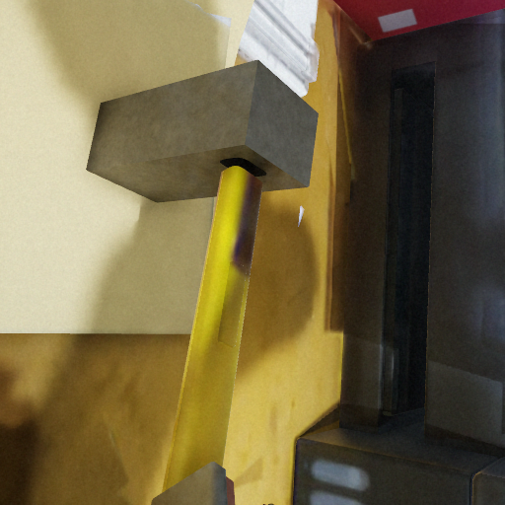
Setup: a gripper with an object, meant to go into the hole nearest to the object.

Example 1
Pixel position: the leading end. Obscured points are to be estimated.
(243, 174)

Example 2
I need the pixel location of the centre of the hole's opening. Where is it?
(243, 167)

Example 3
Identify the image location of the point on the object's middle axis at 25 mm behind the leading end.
(232, 239)

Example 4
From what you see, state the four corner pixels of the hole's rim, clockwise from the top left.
(215, 160), (242, 156), (270, 175), (244, 178)

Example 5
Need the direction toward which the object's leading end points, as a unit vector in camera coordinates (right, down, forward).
[0.13, -0.88, 0.47]

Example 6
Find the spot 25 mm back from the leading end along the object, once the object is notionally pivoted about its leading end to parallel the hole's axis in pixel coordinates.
(231, 247)

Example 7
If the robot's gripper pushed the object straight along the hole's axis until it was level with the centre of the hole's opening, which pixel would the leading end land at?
(243, 170)

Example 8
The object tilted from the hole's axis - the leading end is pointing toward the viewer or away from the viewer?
Away

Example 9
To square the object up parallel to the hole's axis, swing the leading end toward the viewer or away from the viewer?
Toward

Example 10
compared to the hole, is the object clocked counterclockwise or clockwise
counterclockwise

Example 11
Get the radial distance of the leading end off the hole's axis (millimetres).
2.4
